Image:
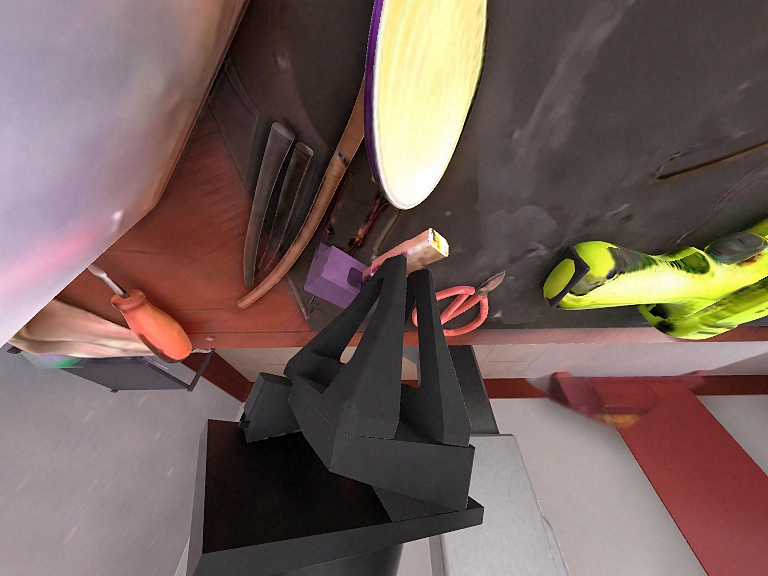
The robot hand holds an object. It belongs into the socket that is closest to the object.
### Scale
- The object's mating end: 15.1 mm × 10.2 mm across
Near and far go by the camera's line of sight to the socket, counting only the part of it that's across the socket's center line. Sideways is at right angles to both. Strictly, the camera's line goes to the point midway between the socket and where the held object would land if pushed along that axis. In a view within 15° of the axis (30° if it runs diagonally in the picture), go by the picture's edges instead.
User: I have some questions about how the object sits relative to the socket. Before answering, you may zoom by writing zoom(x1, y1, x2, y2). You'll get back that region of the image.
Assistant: zoom(320, 230, 420, 330)
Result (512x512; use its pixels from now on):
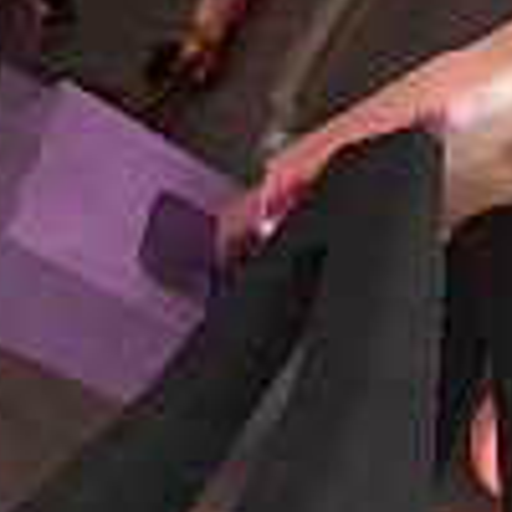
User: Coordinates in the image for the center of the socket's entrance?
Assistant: (203,257)
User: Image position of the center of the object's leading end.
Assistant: (251,245)
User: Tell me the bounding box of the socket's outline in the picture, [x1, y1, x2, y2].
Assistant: [131, 182, 268, 332]
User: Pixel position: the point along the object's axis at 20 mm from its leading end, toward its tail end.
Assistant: (348,195)
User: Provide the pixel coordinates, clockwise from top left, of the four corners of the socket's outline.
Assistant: (158,182), (268,247), (248,332), (131,269)
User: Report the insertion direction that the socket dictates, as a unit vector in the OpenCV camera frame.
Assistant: [-0.63, 0.29, 0.72]
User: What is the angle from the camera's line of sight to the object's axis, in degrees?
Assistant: 41
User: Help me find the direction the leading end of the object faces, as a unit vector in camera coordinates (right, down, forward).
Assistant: [-0.63, 0.27, 0.73]
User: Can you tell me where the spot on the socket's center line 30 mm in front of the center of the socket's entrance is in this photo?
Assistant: (353,172)
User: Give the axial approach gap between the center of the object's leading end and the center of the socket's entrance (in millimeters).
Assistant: 1.6
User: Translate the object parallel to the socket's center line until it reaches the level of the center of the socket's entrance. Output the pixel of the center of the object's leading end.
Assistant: (244,249)
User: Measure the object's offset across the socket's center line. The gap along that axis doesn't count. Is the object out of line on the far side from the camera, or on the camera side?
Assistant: On the far side from the camera, 7.0 mm.
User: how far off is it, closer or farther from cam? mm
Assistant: farther, 7.0 mm
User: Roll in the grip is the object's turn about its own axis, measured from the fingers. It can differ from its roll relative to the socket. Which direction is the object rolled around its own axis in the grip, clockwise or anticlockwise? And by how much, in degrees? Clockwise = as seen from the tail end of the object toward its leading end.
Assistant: 1 deg anticlockwise
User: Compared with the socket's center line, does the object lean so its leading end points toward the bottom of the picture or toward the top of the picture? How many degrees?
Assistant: 1 deg up
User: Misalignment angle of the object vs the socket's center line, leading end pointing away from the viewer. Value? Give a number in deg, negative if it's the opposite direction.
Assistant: 1
